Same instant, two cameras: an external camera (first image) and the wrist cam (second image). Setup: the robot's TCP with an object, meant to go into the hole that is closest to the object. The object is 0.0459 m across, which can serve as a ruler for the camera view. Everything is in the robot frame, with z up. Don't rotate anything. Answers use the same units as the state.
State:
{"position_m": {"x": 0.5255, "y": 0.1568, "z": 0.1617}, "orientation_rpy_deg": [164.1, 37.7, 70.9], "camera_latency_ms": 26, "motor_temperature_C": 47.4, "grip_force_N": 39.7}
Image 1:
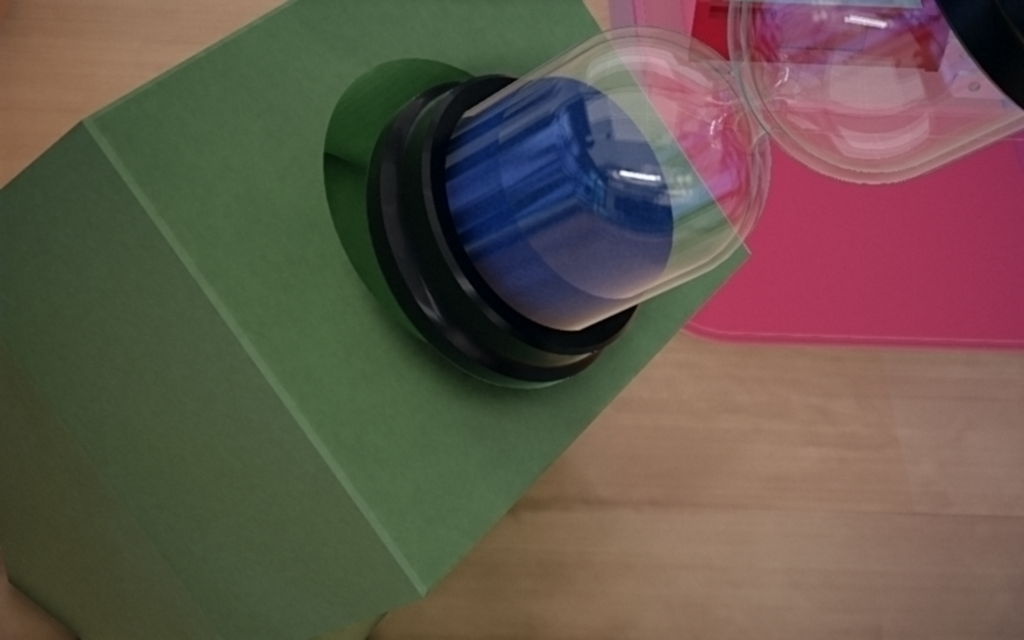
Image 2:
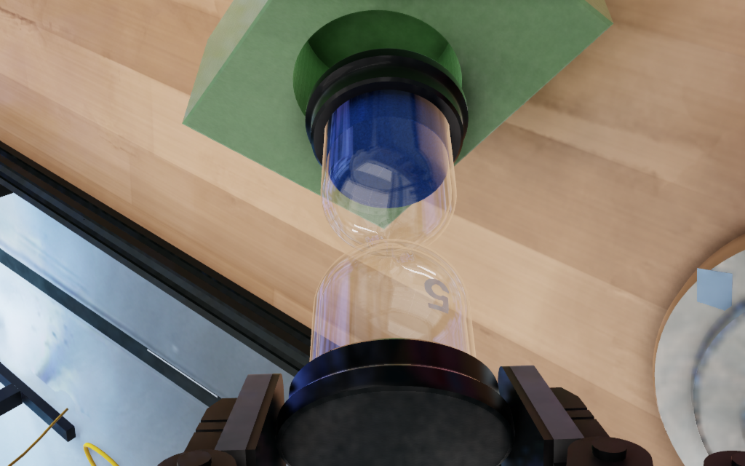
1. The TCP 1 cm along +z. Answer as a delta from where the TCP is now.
{"x": 0.0000, "y": 0.0000, "z": 0.0100}
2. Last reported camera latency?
26 ms
